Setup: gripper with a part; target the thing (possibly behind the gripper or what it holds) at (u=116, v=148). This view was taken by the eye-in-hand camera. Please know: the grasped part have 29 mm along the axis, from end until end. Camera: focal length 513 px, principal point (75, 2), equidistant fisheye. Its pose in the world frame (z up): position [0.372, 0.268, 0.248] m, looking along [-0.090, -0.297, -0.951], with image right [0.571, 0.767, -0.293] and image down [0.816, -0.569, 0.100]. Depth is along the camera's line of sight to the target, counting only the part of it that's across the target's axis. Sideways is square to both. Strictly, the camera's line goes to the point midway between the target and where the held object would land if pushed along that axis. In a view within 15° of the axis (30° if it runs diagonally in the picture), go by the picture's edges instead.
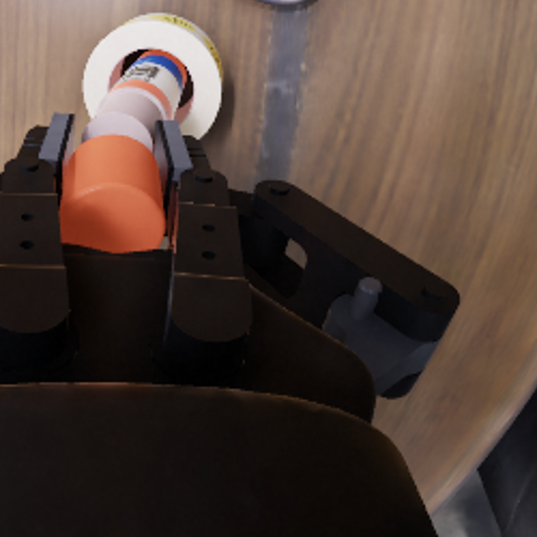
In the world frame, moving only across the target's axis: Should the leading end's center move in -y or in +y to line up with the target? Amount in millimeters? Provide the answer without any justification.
0.0 mm
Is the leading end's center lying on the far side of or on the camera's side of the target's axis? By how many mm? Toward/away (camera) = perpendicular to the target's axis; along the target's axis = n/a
far side, 1.6 mm
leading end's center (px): (112, 175)
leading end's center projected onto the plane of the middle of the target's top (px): (122, 156)
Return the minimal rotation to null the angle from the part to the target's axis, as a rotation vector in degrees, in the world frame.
[8, -11, 0]
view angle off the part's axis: 29°
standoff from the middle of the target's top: 14.3 mm
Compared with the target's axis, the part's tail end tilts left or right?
right
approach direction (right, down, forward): [0.29, -0.10, 0.95]
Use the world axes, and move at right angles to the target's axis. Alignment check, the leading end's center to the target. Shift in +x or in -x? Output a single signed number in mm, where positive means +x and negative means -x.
-3.5
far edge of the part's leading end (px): (92, 208)
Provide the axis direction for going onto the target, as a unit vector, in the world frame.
[0.00, 0.00, -1.00]
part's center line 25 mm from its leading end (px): (111, 222)
